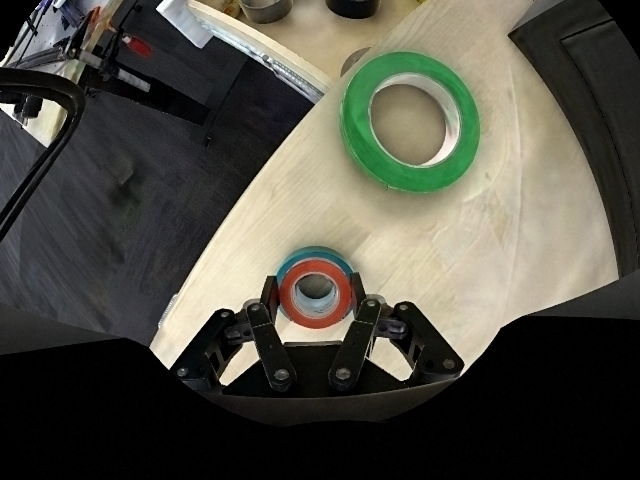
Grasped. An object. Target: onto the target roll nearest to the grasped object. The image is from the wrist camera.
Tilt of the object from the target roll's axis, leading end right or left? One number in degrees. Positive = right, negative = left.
1

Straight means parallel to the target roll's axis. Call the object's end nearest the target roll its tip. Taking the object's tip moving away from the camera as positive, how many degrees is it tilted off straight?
12°

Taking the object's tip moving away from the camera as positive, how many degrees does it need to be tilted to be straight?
-12°

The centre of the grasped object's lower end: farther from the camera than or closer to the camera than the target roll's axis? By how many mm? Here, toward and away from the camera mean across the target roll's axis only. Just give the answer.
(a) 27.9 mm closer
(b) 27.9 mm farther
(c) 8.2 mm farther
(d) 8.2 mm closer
d

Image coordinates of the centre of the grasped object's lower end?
[315, 289]

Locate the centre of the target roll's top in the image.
[315, 293]

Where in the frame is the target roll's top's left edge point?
[272, 291]

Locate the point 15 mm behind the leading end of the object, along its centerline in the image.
[315, 293]

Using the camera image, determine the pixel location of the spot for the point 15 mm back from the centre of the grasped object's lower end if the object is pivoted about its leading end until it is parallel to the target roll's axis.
[315, 297]

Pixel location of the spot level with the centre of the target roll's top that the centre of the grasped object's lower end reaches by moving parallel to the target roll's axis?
[315, 284]
